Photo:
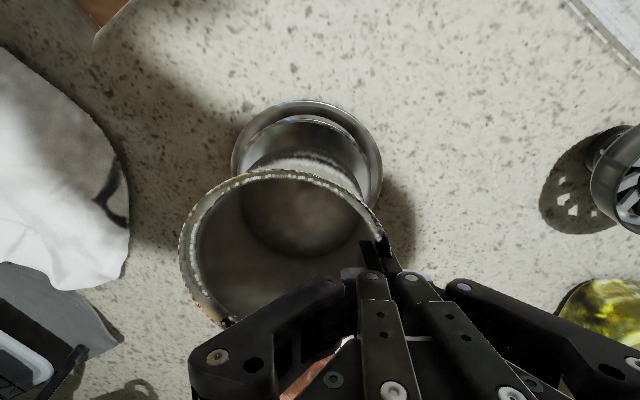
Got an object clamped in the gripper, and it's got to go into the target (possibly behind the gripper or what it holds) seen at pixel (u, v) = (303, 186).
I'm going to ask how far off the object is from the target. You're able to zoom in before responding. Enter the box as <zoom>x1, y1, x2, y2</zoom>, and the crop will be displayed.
<zoom>170, 80, 430, 340</zoom>
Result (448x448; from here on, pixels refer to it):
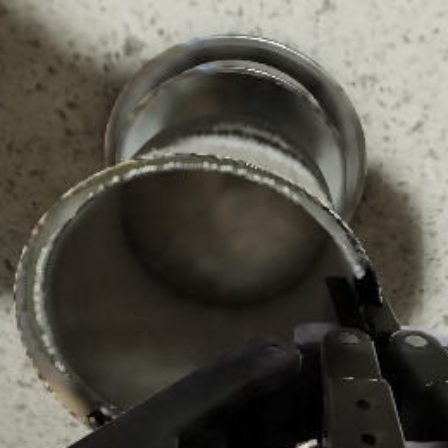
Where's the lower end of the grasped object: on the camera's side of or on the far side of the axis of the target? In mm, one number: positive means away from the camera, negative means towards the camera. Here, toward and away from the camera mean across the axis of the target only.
-0.6
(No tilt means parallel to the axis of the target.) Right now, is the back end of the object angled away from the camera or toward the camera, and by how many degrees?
Toward the camera, 5.3 degrees
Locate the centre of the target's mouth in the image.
[230, 183]
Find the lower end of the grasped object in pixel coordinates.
[225, 216]
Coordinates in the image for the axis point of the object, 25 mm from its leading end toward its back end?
[219, 242]
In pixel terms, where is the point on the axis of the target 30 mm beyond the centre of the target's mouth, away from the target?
[224, 213]
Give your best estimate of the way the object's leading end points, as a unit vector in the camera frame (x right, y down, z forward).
[0.04, -0.38, 0.92]
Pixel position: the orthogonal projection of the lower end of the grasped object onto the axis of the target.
[223, 217]
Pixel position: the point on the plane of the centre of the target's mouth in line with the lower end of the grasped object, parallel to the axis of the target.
[232, 182]
